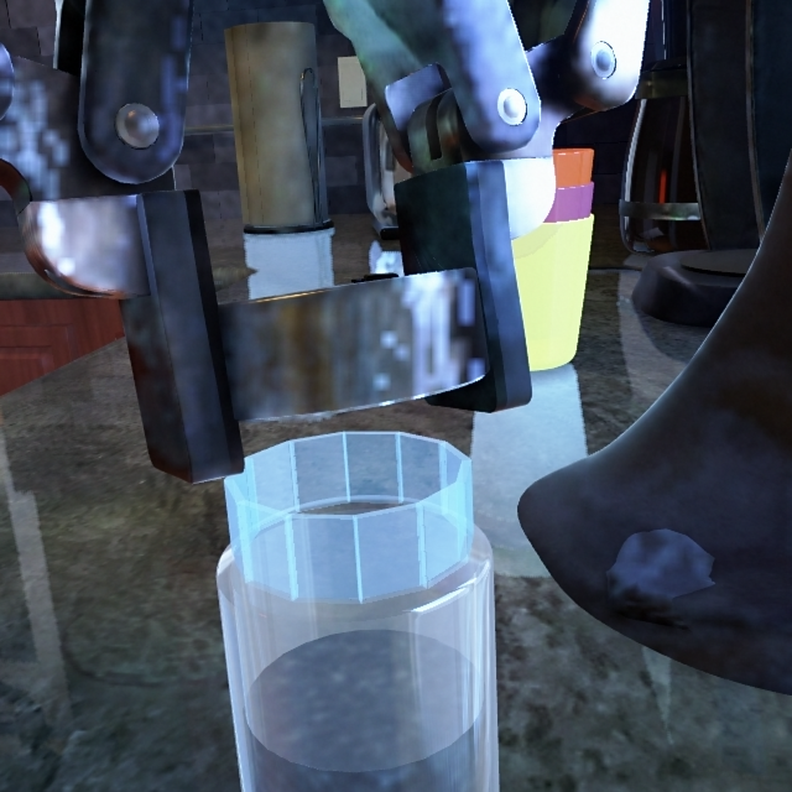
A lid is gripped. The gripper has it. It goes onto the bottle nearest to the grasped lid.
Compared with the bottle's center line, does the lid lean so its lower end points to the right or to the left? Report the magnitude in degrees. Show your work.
Lower end at [344, 393]
10 mm back along its center line: [334, 325]
If it were straight, that would be at [340, 326]
The difference has a component of 5.8 px to the left
At about 6.94 px/mm, that's 5.8 / 6.94 = 0.8 mm
Its back end leans asin(0.8 / 10) = 5° that way, so its lower end points to the right
Final answer: 5° right
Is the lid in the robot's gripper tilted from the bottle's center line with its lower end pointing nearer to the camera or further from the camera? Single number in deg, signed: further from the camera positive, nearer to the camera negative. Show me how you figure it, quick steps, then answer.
If it were straight, the lid would be seen about 74° from end-on
It's seen about 84° from end-on
Its back end leans 84 - 74 = 10° further from the camera, so its lower end points nearer to the camera
Final answer: -10
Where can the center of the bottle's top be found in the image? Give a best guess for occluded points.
[348, 469]
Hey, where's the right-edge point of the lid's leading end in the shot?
[488, 371]
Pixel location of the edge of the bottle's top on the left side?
[225, 479]
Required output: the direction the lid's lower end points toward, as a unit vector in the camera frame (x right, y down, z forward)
[0.15, 0.98, 0.12]
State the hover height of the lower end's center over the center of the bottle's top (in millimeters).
11.9
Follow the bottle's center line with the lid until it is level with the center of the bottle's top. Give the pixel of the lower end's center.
[350, 469]
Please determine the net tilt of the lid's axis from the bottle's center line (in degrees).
10
